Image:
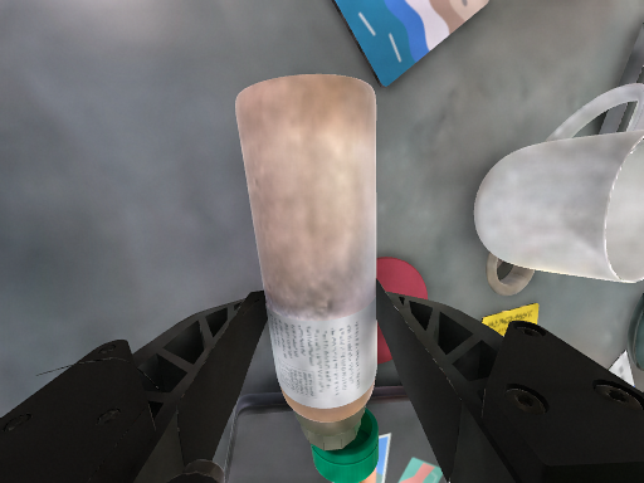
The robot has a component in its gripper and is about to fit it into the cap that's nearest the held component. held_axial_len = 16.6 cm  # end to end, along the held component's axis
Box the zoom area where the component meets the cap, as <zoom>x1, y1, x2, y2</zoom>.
<zoom>130, 113, 500, 483</zoom>
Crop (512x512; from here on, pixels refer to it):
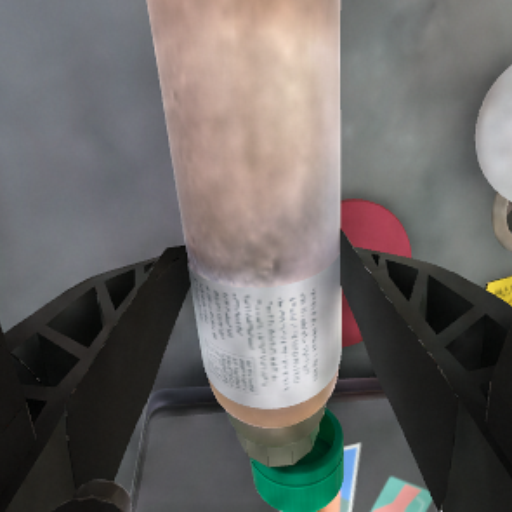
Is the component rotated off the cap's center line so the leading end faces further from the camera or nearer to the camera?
further
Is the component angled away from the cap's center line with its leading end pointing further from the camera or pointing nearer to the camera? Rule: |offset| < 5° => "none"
further
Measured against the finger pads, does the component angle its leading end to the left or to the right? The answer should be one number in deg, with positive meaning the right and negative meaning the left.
1
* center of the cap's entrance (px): [294, 430]
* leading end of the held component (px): [277, 421]
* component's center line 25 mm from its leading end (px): [273, 374]
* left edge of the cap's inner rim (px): [255, 433]
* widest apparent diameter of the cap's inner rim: 80 px
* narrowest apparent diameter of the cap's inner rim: 63 px
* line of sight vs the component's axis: 37°
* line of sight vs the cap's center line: 51°
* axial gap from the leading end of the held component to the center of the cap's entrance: 7 mm
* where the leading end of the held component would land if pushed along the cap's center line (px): [278, 436]
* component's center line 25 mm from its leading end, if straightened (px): [272, 363]
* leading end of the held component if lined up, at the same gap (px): [293, 415]
